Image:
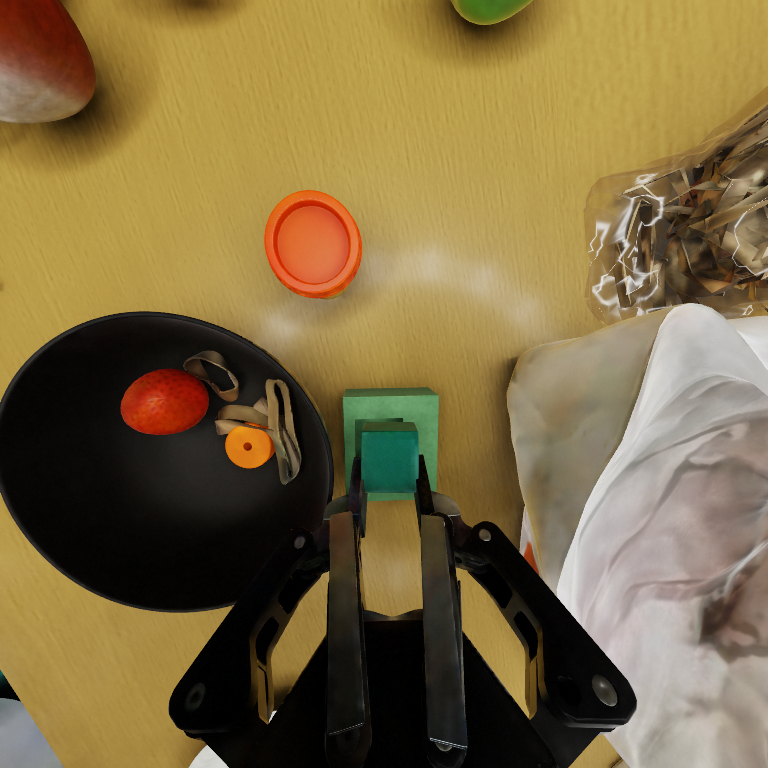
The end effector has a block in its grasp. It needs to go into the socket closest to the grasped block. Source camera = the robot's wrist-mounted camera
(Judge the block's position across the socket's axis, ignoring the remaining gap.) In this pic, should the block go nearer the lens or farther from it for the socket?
Farther
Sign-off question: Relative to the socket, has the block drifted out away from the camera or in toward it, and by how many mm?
In toward the camera, 3 mm
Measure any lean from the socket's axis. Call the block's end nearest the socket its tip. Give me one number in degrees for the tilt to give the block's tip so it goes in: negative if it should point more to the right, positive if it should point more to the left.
+6°
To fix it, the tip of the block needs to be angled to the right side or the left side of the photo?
It needs to be angled to the left side.
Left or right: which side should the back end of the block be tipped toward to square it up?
Right
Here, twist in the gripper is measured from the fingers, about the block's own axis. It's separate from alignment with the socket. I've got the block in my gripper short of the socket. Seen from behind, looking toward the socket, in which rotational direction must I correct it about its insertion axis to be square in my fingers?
Counter-clockwise
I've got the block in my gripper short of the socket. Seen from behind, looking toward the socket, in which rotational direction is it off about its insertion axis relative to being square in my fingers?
Clockwise
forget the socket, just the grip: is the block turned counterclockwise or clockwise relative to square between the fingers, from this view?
clockwise
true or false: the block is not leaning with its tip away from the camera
false
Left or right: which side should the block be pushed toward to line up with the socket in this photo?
left
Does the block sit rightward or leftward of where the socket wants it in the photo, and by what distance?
Rightward, 7 mm
